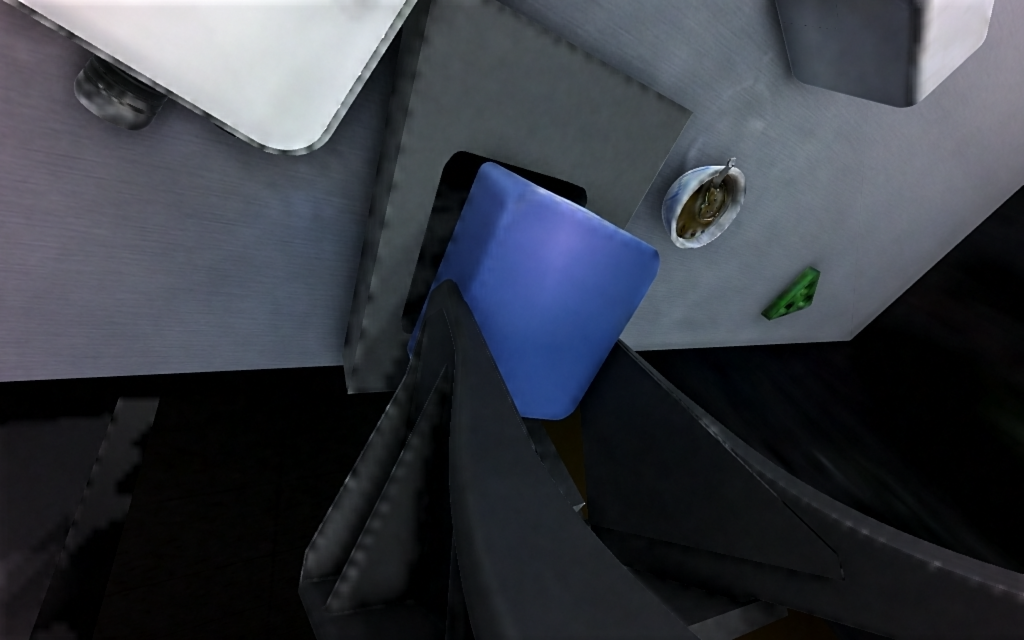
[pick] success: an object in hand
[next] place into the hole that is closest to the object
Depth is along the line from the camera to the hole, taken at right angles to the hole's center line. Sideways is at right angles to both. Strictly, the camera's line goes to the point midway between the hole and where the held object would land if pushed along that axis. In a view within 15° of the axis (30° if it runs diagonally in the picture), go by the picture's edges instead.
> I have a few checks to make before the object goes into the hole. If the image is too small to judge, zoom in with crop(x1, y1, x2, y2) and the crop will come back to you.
crop(350, 80, 750, 480)
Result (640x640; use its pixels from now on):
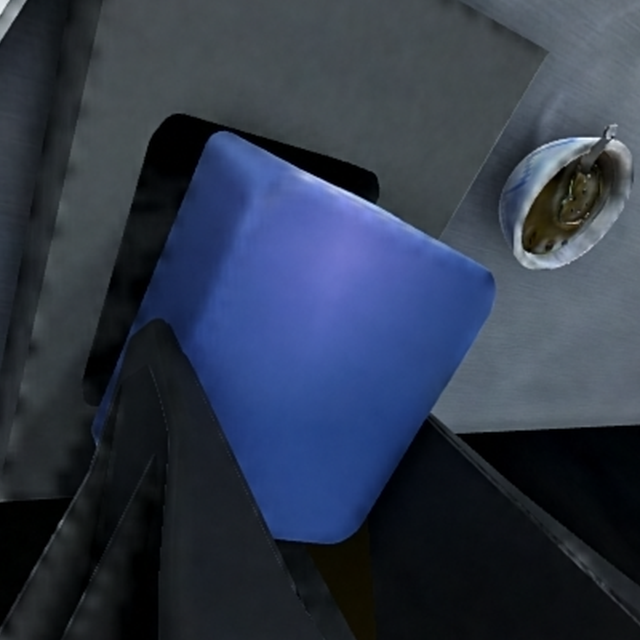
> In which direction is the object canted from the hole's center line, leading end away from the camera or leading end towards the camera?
away
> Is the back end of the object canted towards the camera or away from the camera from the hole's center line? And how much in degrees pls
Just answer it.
towards, 11 degrees
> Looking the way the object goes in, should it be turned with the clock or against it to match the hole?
Against it
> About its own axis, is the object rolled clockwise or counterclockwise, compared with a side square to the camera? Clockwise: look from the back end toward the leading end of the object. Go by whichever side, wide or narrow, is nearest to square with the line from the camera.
counterclockwise
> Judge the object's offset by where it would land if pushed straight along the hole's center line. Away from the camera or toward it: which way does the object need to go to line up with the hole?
toward
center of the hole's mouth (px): x=228, y=293
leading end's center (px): x=252, y=327
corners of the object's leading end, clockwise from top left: x=212, y=121, x=410, y=223, x=279, y=469, x=85, y=435
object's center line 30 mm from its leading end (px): x=309, y=387
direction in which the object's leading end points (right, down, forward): [-0.39, -0.47, 0.79]
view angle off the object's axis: 33 degrees
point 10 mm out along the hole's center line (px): x=244, y=316
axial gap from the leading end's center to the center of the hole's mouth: 11 mm
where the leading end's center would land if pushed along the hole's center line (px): x=235, y=301
